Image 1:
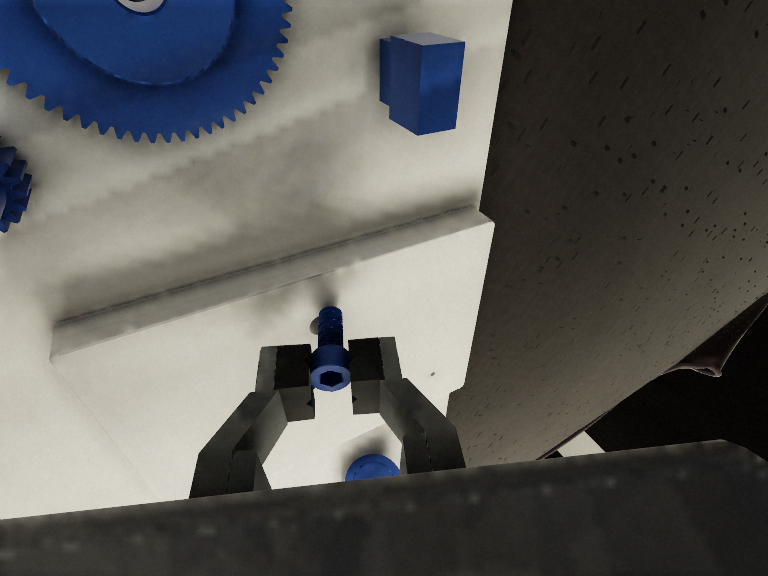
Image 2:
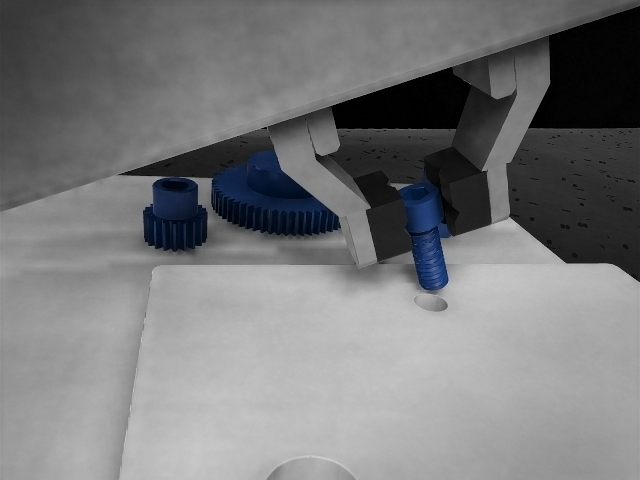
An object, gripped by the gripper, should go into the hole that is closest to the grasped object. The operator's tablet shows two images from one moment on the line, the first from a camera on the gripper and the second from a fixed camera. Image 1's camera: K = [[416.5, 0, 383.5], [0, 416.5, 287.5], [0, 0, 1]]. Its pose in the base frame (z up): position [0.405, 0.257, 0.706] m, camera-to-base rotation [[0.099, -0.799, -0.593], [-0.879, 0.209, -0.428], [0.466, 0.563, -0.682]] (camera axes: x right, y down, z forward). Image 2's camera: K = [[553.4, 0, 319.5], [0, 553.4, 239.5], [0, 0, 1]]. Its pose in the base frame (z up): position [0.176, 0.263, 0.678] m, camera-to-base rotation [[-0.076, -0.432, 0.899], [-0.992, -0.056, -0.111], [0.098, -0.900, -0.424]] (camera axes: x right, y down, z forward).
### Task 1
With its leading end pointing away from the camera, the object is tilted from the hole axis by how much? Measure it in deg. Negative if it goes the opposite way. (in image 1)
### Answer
7
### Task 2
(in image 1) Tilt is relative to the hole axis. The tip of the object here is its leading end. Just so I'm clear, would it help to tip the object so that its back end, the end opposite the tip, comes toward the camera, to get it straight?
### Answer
No
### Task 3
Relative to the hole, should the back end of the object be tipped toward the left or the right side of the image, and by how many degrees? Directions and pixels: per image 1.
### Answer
Toward the right side, 21 degrees
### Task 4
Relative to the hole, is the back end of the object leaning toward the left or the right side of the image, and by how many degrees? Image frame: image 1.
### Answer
Toward the left side, 21 degrees
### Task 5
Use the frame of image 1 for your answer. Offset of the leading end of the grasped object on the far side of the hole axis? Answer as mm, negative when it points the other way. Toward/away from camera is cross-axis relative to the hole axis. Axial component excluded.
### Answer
-5.2
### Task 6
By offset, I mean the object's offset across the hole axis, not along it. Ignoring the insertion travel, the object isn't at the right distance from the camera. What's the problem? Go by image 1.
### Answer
It's too close to the camera.
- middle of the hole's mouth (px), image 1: [321, 324]
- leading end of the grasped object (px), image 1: [330, 313]
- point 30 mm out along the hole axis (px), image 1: [356, 385]
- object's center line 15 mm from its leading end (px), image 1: [330, 345]
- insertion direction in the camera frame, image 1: [-0.47, -0.56, 0.68]
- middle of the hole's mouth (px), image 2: [431, 301]
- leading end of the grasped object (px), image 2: [434, 281]
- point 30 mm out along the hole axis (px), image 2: [452, 200]
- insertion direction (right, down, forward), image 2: [-0.10, 0.90, 0.42]
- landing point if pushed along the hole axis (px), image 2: [432, 289]
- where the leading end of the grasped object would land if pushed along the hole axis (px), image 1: [327, 309]
